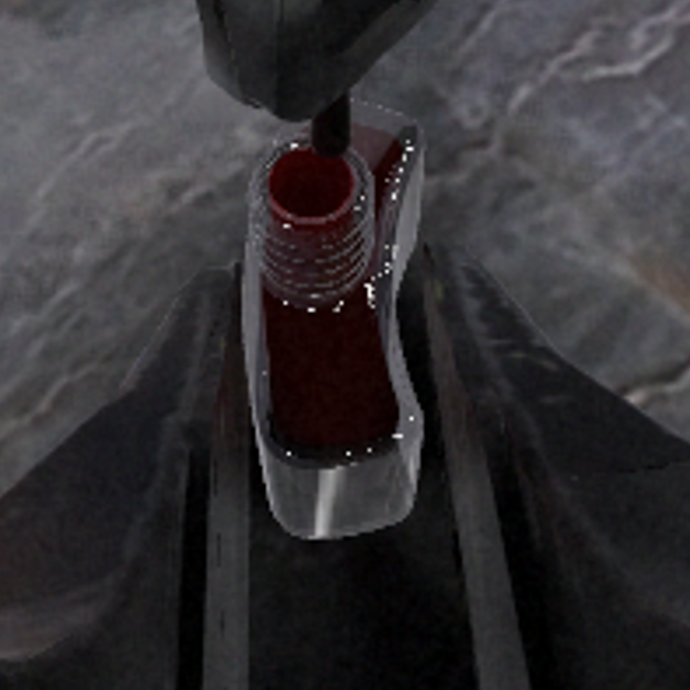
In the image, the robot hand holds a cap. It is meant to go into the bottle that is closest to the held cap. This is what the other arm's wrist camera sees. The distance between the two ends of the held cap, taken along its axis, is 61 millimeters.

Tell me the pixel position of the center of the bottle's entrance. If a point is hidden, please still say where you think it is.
(310, 181)

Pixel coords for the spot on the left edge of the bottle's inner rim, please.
(270, 185)

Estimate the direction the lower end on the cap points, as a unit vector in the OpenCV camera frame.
[0.01, 0.63, 0.78]

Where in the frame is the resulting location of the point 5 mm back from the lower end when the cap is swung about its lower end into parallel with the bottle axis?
(327, 115)

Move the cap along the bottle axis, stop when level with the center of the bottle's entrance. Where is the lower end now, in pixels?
(330, 156)

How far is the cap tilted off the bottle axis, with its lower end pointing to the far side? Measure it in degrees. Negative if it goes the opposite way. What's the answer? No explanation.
-2.1

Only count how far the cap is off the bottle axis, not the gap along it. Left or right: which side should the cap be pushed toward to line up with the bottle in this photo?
left

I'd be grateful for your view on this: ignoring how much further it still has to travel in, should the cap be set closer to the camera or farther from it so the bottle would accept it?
closer
